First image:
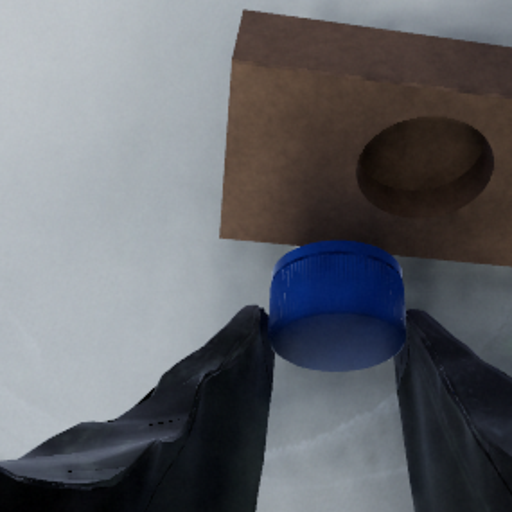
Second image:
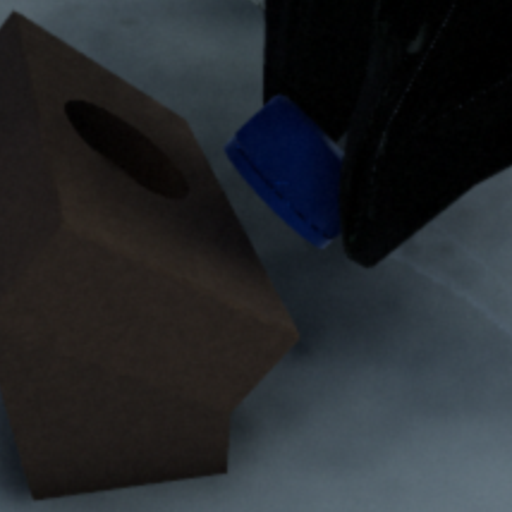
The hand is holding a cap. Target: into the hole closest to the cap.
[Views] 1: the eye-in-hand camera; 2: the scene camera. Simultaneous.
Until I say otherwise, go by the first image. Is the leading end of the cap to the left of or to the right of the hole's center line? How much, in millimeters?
22 mm left

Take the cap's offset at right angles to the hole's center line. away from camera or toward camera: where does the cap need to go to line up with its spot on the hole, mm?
toward camera, 19 mm

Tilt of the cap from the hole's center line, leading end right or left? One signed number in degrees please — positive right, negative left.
0.8

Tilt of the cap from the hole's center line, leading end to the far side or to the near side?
near side
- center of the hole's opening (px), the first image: (424, 171)
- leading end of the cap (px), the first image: (336, 277)
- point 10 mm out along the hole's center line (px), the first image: (431, 203)
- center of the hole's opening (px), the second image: (129, 149)
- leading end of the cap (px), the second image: (274, 196)
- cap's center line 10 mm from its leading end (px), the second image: (310, 162)
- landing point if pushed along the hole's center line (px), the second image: (236, 239)
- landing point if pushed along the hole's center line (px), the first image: (336, 235)

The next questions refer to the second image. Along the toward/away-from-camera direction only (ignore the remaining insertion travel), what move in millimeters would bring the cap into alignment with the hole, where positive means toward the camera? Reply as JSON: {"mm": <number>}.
{"mm": -1}
